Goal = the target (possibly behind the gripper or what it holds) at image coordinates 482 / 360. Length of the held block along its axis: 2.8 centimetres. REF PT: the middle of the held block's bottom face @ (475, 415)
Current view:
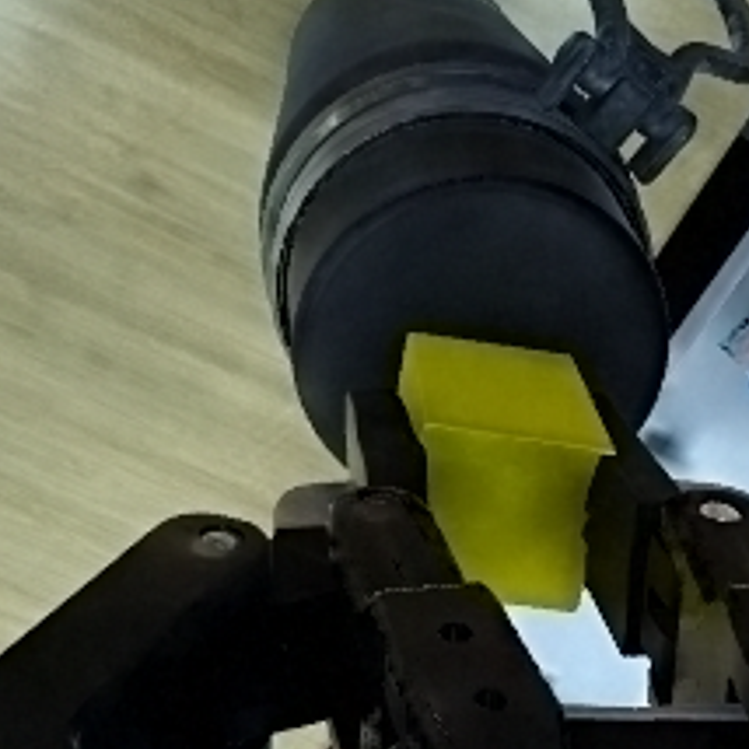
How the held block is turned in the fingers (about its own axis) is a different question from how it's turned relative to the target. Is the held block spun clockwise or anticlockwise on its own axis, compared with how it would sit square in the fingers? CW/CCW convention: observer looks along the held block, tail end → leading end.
Clockwise
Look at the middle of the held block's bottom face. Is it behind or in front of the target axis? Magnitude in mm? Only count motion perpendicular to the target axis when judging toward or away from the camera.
Behind, 4 mm
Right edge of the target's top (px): (666, 313)
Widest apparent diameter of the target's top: 372 px
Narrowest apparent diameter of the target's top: 330 px
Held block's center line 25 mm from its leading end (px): (497, 507)
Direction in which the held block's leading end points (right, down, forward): [0.02, -0.34, 0.94]
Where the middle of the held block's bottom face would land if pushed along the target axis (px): (467, 386)
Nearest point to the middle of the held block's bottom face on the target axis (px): (490, 388)
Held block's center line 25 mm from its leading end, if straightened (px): (498, 506)
